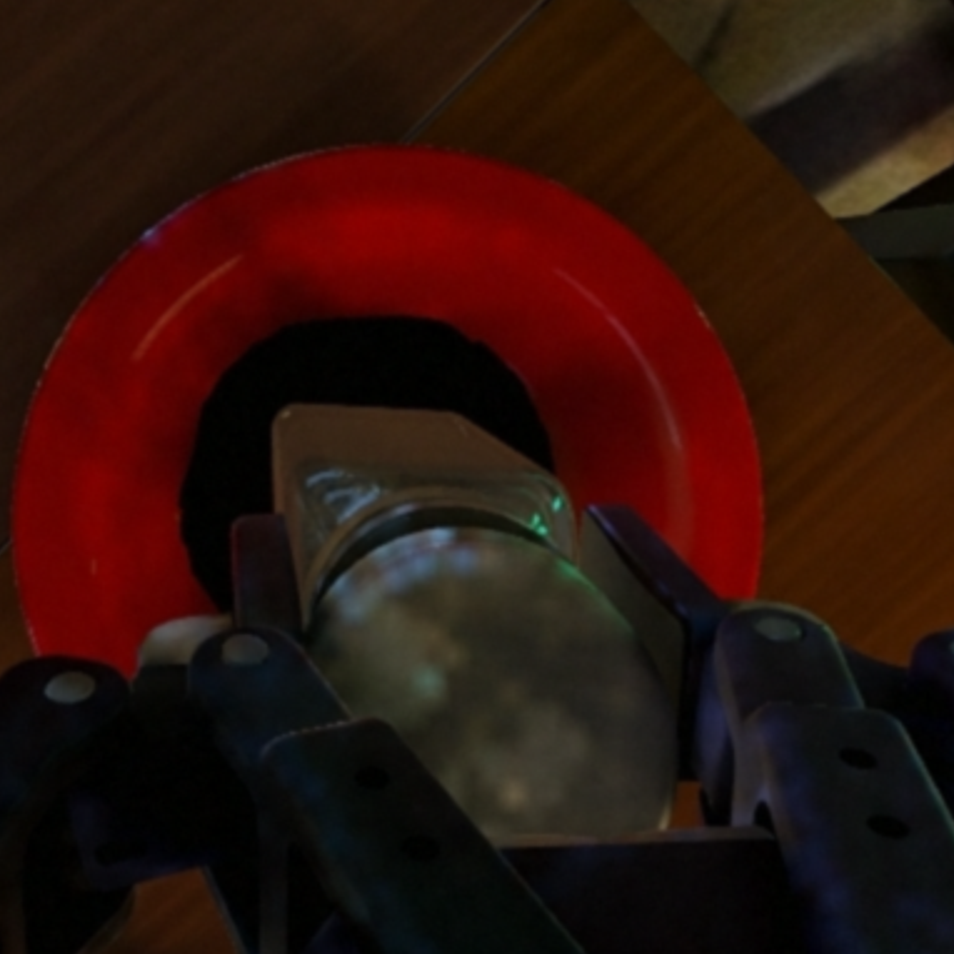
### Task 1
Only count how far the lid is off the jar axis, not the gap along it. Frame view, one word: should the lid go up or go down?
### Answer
up
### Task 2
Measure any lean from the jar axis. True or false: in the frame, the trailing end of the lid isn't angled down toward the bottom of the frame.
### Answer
True
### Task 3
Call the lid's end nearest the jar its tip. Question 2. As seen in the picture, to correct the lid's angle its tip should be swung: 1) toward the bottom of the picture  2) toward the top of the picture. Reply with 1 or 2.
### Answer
2
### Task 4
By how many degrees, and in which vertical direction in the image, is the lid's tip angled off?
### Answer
4° down
